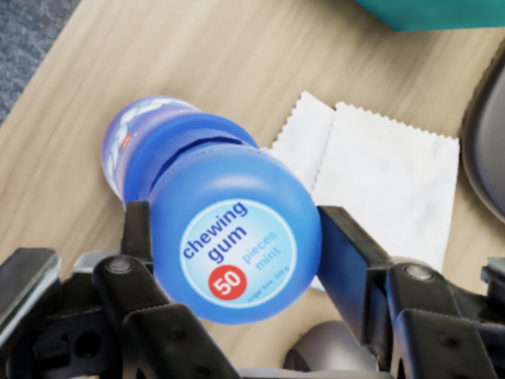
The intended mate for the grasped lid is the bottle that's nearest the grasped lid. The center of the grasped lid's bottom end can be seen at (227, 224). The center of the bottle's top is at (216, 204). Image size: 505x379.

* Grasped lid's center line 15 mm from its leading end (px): (234, 245)
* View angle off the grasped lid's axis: 25°
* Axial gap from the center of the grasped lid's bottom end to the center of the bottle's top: 6.6 mm
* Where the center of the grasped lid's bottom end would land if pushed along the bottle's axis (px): (220, 217)
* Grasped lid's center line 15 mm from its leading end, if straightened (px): (244, 241)

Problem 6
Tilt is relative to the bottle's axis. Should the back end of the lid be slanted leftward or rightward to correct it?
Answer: It should be slanted rightward.

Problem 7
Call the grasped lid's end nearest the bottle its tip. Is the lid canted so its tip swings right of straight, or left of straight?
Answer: Right

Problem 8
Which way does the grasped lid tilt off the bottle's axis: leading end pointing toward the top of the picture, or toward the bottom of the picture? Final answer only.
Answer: Up

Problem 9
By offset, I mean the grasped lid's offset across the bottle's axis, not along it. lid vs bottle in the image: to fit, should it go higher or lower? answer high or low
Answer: high
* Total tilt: 13°
